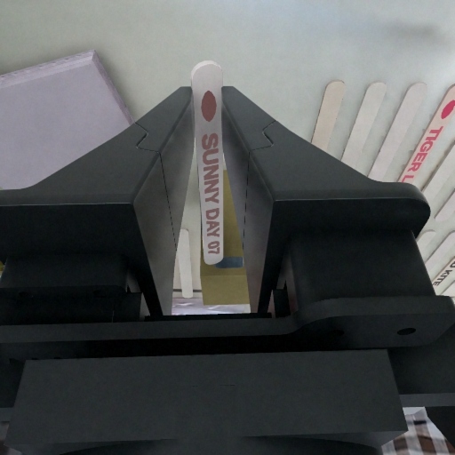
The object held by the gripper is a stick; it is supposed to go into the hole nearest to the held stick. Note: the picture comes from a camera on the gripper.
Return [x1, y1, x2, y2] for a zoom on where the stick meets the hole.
[170, 170, 280, 280]
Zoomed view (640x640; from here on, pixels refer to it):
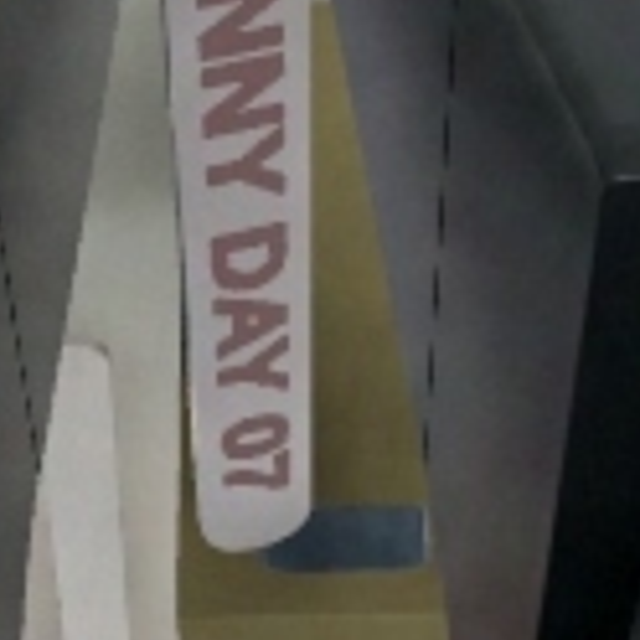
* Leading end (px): (255, 538)
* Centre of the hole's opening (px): (344, 538)
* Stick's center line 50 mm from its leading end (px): (242, 176)
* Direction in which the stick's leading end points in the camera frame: [-0.01, 0.59, 0.81]
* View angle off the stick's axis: 31.4°
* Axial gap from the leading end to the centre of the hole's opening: 0.4 mm
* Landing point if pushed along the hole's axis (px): (255, 541)
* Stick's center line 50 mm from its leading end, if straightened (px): (235, 183)
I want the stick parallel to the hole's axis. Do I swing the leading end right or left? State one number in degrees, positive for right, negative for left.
0.5
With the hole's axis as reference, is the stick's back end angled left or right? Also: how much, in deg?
Right, 0.5°
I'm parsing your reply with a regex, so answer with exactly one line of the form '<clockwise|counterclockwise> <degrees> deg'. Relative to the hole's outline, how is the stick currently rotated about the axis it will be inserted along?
counterclockwise 15.4 deg
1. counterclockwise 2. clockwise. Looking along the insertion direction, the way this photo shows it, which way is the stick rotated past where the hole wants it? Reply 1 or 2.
1
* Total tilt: 0.9°
